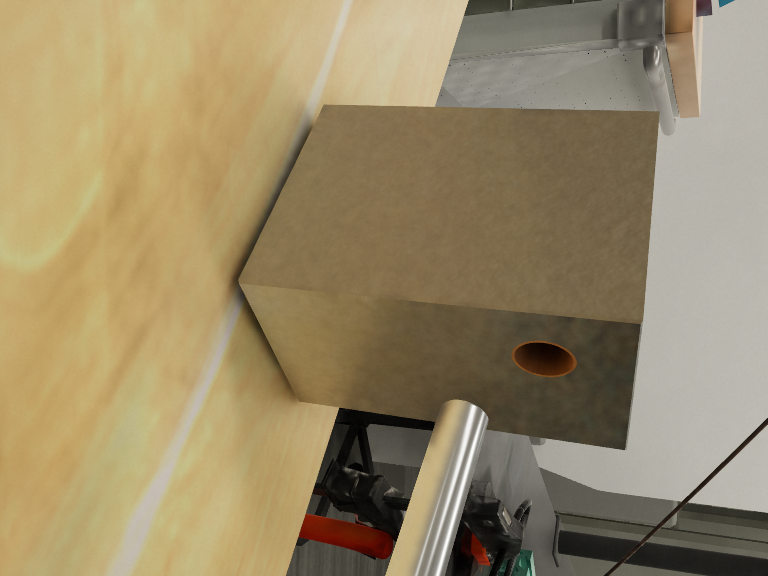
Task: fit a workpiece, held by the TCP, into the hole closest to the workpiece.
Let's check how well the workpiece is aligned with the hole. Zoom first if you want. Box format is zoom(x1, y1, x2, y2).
zoom(300, 156, 720, 576)
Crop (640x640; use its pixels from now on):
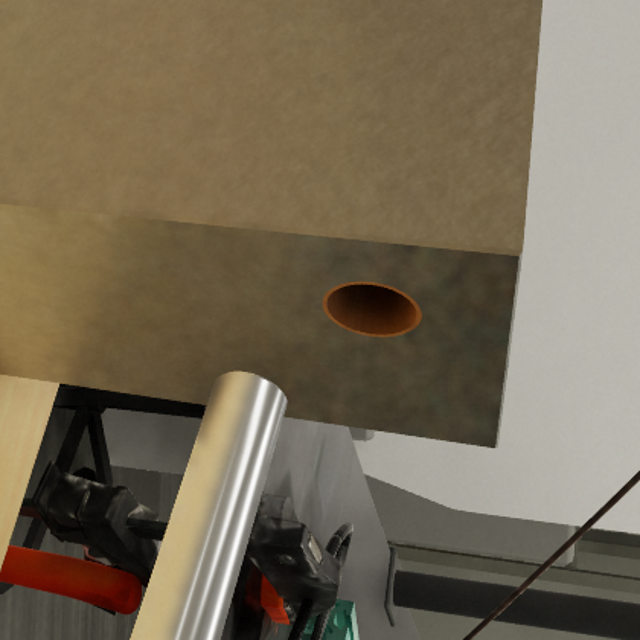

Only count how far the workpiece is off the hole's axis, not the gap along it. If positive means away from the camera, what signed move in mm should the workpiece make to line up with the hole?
+2.3 mm

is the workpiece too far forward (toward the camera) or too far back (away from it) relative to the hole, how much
too far forward, 2.3 mm
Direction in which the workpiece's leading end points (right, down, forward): [0.32, -0.76, 0.56]
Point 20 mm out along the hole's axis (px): (344, 468)

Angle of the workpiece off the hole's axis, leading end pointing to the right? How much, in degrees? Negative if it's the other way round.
4

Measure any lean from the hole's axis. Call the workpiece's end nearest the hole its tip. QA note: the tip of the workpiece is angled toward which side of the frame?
Right

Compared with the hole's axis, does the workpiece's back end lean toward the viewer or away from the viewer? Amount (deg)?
1° away
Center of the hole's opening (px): (371, 310)
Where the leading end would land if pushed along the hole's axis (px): (277, 278)
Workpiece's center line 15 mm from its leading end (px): (212, 518)
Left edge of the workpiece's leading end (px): (215, 378)
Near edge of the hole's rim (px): (377, 285)
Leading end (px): (252, 389)
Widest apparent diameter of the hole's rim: 91 px
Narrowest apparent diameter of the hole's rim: 49 px
